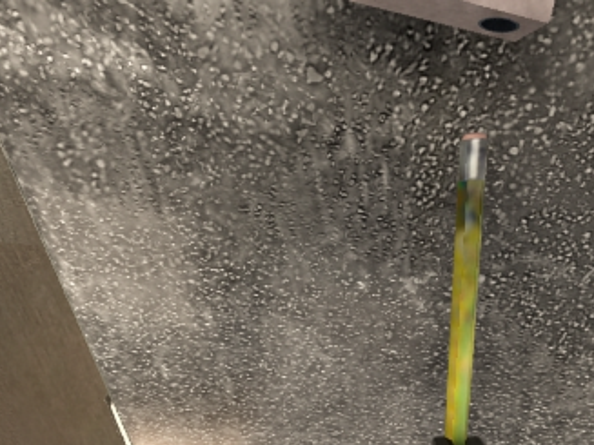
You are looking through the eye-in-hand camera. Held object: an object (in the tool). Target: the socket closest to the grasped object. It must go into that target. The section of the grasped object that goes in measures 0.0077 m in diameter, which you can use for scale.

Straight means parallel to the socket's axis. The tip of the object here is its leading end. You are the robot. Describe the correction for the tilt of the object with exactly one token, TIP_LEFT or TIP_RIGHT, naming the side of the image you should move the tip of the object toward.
TIP_RIGHT
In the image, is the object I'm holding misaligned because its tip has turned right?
No
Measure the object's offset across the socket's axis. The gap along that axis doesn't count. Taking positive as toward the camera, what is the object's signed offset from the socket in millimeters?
-4.4 mm
